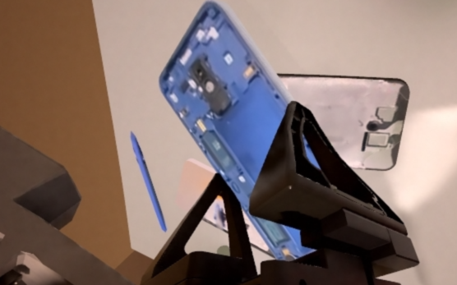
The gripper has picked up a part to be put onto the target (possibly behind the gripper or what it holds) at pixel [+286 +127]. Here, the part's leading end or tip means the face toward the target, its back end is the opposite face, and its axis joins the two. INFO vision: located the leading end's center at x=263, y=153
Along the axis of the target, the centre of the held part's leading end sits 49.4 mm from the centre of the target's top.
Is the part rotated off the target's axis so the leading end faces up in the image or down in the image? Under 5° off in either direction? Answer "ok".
down
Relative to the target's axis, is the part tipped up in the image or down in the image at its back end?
up
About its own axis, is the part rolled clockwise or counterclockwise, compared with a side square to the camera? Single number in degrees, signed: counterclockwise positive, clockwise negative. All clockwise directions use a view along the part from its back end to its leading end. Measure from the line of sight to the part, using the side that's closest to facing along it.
13
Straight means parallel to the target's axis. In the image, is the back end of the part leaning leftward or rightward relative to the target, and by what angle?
Leftward, 11°
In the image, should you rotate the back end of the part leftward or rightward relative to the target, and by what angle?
Rightward, 11°
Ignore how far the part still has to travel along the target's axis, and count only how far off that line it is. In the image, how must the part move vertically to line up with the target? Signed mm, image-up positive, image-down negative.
-1.4 mm
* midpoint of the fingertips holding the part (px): x=256, y=147
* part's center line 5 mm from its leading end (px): x=259, y=155
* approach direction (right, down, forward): [0.31, -0.49, 0.82]
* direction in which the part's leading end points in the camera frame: [0.48, -0.29, 0.83]
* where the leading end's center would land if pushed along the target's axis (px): x=287, y=125
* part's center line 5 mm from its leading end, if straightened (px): x=260, y=156
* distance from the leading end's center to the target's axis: 1.7 mm
